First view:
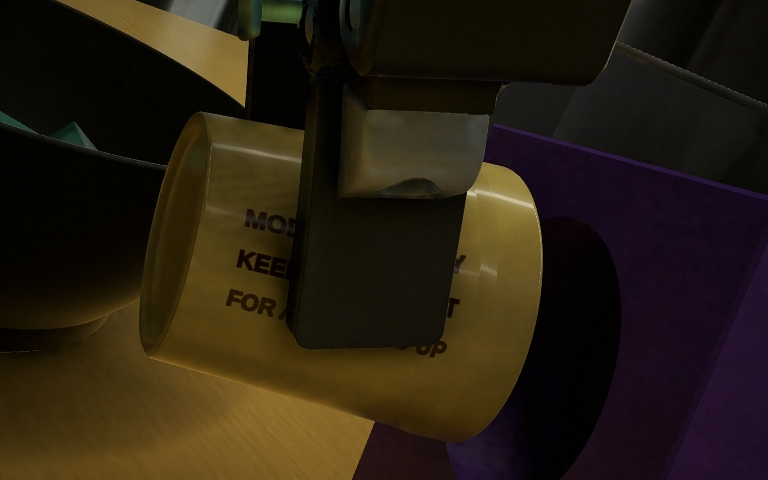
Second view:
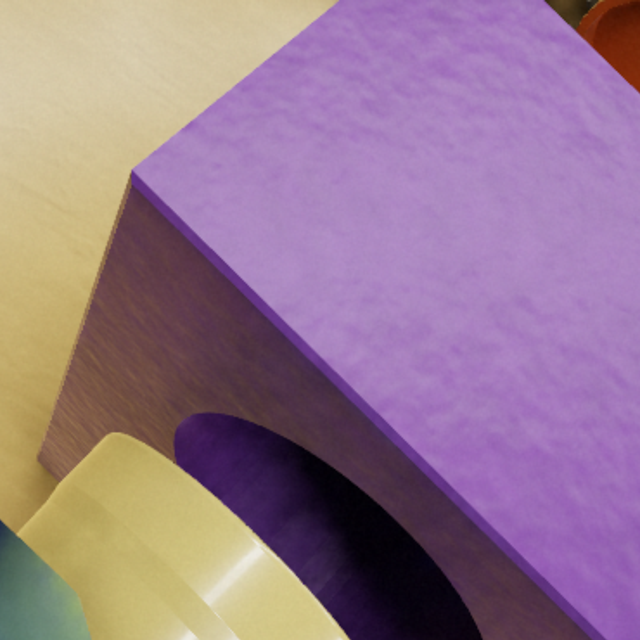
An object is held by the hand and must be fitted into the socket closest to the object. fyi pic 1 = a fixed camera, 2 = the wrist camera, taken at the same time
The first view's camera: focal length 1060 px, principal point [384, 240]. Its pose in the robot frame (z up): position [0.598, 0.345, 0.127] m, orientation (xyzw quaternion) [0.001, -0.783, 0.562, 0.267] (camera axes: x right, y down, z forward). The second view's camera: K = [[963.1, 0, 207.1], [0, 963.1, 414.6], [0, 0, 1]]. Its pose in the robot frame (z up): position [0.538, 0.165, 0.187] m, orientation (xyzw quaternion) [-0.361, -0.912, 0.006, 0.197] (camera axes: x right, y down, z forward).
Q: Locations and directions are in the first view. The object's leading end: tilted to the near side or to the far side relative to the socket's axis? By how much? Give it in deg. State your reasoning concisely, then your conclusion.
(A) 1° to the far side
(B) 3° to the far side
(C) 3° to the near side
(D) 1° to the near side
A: If it were straight, the object would be seen about 60° from end-on
It's seen about 63° from end-on
Its tail end leans 63 - 60 = 3° to the far side, so its leading end points to the near side
So: C

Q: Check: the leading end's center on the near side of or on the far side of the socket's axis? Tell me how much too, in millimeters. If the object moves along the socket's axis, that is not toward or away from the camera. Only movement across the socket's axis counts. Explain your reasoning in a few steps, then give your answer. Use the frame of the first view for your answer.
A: The first view: leading end at [470, 302], socket at [523, 358]
The second view: leading end at [241, 578], socket at [316, 561]
Let g be the gap along the axis, d the offset away from the first view's camera, and s the offset downward in the first view
s ≈ -6.2 mm
In the first view it looks 11.1 mm out along the axis: 0.83 g + 0.55 d + 0.01 s = 11.1
In the second view it looks -5.1 mm across the axis (right is positive): -1.0 d - 0.03 s = -5.1
Solving: g = 9.9 mm, d = 5.3 mm
So: far side, 5.3 mm

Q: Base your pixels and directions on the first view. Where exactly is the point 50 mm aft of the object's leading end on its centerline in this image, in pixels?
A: [181, 244]

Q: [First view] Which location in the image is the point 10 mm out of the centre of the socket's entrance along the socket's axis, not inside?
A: [474, 343]

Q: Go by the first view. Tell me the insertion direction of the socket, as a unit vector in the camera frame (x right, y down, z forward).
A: [0.86, 0.30, 0.42]

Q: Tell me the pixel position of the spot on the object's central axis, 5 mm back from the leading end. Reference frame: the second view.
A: [211, 609]

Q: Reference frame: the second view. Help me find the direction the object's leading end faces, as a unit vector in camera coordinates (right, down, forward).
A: [0.71, -0.66, 0.25]

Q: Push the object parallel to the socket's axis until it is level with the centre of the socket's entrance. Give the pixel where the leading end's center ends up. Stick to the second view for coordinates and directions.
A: [295, 518]

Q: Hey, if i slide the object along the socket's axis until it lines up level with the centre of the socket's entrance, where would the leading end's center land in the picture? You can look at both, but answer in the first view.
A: [517, 318]
